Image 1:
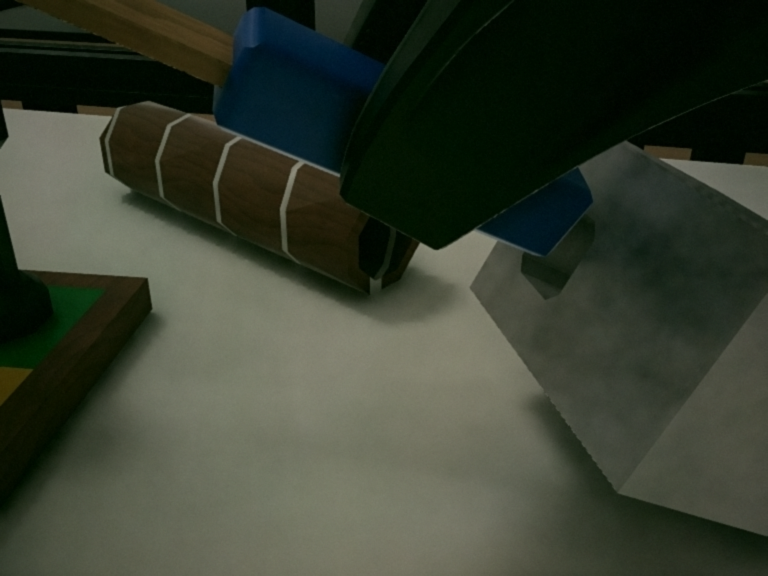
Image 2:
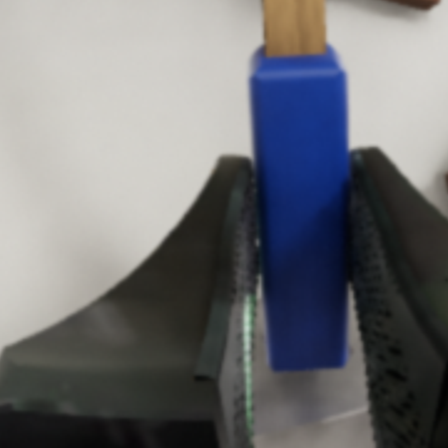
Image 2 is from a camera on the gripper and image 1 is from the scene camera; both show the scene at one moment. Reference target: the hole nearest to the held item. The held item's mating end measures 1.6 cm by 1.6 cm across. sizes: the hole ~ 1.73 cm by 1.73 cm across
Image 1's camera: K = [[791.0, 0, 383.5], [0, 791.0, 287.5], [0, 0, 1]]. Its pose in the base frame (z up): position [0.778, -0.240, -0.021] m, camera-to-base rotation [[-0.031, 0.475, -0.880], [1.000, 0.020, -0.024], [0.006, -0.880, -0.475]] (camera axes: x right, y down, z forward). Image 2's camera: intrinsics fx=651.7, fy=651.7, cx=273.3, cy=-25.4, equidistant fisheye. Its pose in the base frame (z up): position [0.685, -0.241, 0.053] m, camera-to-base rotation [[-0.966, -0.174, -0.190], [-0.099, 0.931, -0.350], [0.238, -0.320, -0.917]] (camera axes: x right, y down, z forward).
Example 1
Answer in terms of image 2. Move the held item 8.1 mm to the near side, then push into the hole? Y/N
No. That move goes the wrong way. Twist the held item 16° counterclockwise, as seen from its rear end. Move the held item 8.1 mm to the far side. Then guide it straight in.
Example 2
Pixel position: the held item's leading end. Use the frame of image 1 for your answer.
(563, 209)
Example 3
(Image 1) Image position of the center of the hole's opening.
(556, 248)
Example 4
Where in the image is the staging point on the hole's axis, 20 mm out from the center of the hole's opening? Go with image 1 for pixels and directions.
(471, 210)
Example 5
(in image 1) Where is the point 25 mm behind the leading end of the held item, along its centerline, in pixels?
(450, 159)
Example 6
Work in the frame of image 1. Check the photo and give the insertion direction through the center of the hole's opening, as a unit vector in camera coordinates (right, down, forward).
[0.85, 0.32, 0.41]
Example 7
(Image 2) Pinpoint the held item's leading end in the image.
(306, 352)
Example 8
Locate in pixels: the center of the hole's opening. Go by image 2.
(306, 344)
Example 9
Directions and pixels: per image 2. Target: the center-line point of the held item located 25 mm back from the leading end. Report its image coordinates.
(303, 256)
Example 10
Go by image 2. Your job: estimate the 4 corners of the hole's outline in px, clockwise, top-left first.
(257, 329), (329, 312), (358, 359), (280, 379)
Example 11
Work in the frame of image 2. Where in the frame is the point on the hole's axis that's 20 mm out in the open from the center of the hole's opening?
(305, 274)
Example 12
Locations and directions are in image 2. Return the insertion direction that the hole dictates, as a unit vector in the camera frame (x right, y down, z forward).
[0.04, 0.98, 0.18]
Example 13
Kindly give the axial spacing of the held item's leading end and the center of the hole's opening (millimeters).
5.1
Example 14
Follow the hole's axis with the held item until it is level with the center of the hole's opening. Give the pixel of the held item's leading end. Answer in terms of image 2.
(306, 369)
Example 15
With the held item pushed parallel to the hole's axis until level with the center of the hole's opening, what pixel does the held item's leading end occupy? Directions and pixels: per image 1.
(584, 219)
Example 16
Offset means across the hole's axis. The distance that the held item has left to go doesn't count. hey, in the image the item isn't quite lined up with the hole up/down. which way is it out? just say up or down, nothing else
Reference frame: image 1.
up
